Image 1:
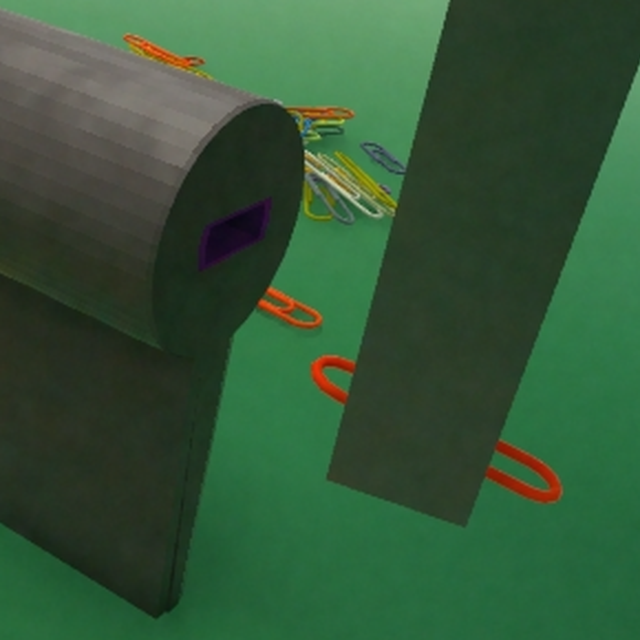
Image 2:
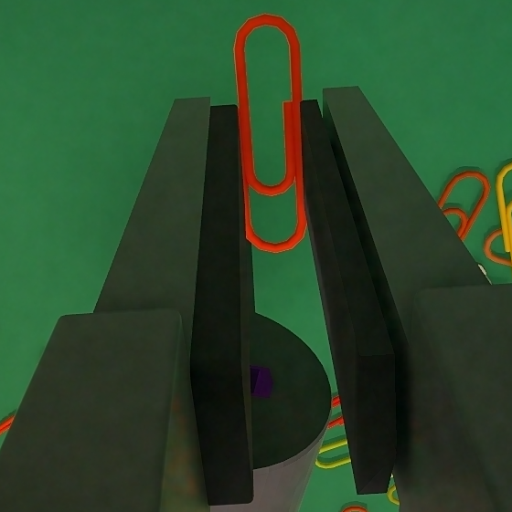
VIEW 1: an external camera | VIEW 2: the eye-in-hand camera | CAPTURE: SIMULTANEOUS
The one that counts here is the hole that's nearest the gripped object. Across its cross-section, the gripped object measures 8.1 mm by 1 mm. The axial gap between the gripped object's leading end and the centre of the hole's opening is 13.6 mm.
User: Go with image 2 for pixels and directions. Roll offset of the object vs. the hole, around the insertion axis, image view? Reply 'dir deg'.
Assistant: cw 6

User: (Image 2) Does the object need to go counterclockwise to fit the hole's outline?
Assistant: Yes

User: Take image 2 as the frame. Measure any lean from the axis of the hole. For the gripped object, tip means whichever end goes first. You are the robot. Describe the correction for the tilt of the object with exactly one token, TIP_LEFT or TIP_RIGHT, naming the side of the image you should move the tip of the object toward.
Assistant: TIP_LEFT

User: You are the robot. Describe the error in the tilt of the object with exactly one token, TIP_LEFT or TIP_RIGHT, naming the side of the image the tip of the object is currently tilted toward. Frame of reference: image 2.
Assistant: TIP_RIGHT

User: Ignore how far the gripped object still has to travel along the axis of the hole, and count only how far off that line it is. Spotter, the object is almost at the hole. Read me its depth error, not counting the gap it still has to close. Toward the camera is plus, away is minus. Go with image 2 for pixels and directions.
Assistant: -8.6 mm

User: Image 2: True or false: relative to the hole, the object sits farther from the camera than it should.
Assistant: True

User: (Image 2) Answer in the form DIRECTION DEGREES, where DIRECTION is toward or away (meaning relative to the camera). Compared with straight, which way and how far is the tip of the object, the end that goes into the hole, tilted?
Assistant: toward 11

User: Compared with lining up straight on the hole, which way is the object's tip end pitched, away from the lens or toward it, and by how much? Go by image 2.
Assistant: Toward the lens, 11°

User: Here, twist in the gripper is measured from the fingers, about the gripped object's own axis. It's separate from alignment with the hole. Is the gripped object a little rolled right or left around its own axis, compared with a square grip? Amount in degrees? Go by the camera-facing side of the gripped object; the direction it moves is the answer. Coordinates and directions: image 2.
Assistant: left, 7 deg
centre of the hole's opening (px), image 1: (236, 232)
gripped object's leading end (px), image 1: (311, 363)
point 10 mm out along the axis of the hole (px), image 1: (316, 266)
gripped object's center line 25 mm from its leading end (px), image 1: (537, 477)
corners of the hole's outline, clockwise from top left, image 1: (208, 228), (266, 202), (260, 237), (202, 266)
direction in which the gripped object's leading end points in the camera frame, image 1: [-0.89, -0.44, 0.06]
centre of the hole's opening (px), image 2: (217, 375)
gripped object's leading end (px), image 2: (276, 252)
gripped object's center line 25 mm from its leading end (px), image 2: (262, 39)
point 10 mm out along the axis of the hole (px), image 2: (230, 311)
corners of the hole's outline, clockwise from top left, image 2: (172, 356), (262, 369), (262, 394), (168, 381)
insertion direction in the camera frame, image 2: [-0.18, 0.83, 0.53]
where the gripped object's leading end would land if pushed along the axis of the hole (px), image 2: (255, 337)
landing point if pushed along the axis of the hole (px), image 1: (200, 313)

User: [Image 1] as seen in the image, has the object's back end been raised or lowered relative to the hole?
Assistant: it's been lowered.

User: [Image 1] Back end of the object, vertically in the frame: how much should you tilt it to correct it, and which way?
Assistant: 3°, up
